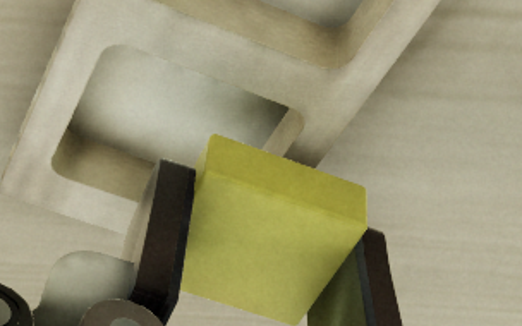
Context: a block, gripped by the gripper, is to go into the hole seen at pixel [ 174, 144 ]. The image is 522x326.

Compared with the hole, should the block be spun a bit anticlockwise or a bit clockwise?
clockwise
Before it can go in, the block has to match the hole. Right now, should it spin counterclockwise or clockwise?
clockwise
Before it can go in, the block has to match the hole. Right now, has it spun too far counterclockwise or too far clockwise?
counterclockwise
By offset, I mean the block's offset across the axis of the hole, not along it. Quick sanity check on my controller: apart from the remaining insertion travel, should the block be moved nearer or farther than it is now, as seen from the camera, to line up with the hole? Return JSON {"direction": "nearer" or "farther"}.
{"direction": "nearer"}
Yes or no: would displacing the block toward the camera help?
Yes
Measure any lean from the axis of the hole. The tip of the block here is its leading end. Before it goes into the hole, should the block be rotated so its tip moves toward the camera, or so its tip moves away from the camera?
It should be rotated so its tip moves toward the camera.
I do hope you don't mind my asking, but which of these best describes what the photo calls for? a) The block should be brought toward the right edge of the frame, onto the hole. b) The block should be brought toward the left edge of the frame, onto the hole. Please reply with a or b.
b
